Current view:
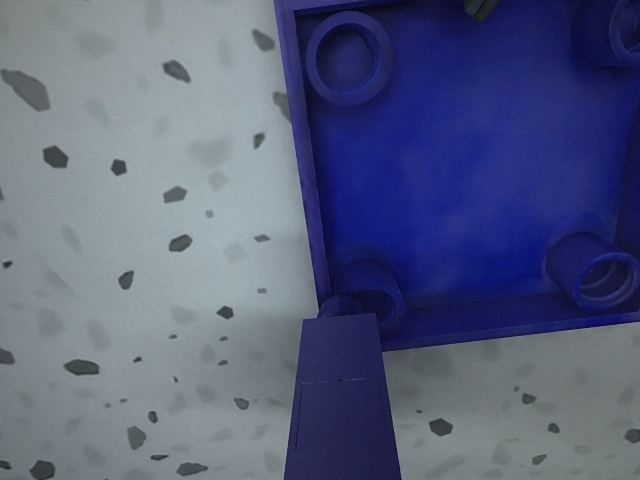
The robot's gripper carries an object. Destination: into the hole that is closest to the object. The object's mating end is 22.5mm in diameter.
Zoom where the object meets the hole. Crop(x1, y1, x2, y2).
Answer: crop(240, 240, 430, 430)
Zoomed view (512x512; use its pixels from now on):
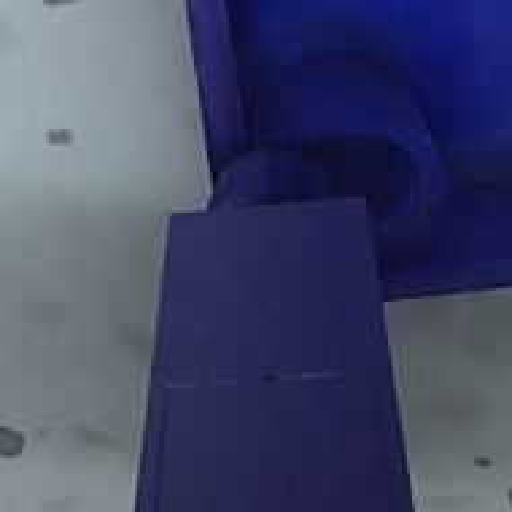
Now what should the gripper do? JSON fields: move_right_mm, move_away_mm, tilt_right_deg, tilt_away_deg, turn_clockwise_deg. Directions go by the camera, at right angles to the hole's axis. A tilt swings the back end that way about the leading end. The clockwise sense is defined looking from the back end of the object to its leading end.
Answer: {"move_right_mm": 13.6, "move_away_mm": 3.7, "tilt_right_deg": 3, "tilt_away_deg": 1, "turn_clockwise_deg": 0}
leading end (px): [275, 194]
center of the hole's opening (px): [353, 192]
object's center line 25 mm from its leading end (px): [277, 283]
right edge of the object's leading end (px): [333, 185]
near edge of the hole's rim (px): [342, 132]
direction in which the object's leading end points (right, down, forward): [0.03, -0.40, 0.92]
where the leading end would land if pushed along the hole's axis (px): [274, 189]
